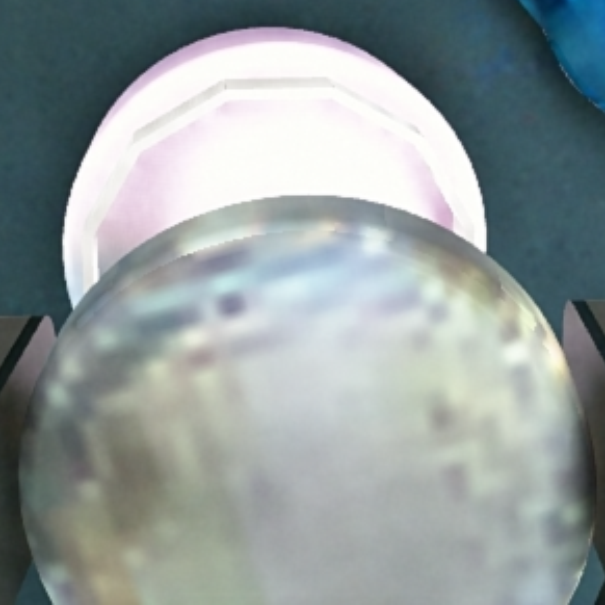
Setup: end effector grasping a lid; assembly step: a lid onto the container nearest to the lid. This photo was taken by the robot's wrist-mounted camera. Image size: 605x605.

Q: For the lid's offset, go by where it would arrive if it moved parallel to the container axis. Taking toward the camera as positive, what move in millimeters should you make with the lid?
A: 7.4 mm
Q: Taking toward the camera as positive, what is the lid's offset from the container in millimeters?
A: -7.4 mm
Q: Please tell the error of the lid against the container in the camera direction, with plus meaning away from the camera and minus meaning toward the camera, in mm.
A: +7.4 mm
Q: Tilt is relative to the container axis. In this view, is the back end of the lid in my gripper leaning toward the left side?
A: Yes
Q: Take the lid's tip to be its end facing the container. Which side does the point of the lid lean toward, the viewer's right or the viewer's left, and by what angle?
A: The viewer's right, 6°
